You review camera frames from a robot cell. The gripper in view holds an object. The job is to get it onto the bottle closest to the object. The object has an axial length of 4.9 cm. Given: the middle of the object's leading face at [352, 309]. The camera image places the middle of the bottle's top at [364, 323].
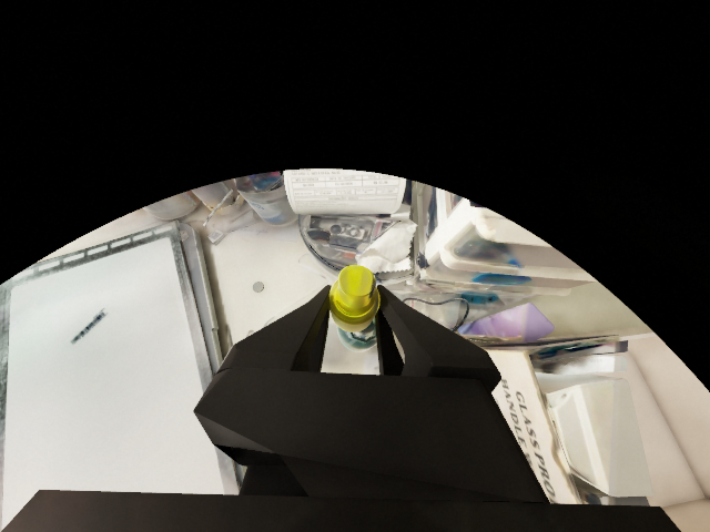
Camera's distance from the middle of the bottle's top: 14.8 cm
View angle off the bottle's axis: 8 deg
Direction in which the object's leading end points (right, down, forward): [-0.05, 0.44, 0.90]
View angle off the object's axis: 15 deg
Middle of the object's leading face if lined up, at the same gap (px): [365, 322]
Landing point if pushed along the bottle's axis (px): [351, 311]
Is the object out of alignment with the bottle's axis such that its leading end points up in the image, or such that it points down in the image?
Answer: Down
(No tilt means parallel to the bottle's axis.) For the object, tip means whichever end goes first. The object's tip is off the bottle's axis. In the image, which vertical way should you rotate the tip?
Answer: Up
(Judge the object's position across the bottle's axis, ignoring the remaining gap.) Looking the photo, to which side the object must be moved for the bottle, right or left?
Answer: Right
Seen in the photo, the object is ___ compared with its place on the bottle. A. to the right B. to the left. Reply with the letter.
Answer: B
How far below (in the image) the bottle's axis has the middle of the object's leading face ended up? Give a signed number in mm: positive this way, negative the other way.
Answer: -8.1
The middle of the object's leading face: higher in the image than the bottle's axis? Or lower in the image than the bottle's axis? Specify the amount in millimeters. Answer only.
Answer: Higher, 8.1 mm
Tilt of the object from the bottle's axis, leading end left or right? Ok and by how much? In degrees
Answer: 0 deg
